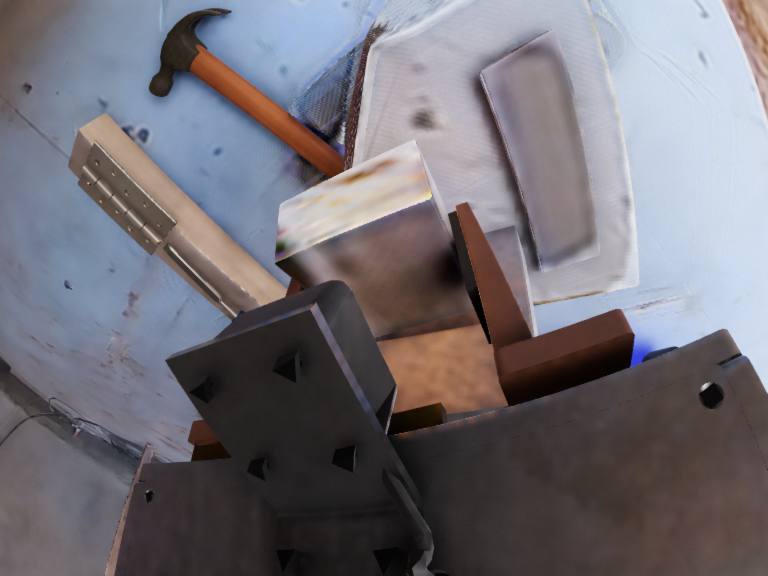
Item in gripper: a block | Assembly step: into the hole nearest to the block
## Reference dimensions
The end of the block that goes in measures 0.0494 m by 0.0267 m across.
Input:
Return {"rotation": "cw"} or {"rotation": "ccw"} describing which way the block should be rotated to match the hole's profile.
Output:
{"rotation": "cw"}
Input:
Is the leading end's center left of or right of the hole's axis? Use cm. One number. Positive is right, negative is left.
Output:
-0.28
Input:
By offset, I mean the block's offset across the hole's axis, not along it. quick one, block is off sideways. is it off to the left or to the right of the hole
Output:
to the left
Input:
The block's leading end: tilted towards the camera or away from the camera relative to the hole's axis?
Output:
Away
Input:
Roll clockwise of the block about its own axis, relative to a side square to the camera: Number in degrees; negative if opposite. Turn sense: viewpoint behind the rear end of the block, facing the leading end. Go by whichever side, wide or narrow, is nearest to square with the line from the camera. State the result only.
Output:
22
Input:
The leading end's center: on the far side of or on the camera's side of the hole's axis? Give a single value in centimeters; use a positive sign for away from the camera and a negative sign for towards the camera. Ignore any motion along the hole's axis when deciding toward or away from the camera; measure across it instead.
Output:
0.16
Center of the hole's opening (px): (429, 306)
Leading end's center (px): (418, 300)
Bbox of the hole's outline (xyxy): [367, 267, 492, 345]
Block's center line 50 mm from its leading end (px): (367, 231)
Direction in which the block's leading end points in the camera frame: [0.40, 0.47, 0.79]
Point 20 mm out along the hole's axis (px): (410, 273)
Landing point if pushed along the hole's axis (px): (422, 307)
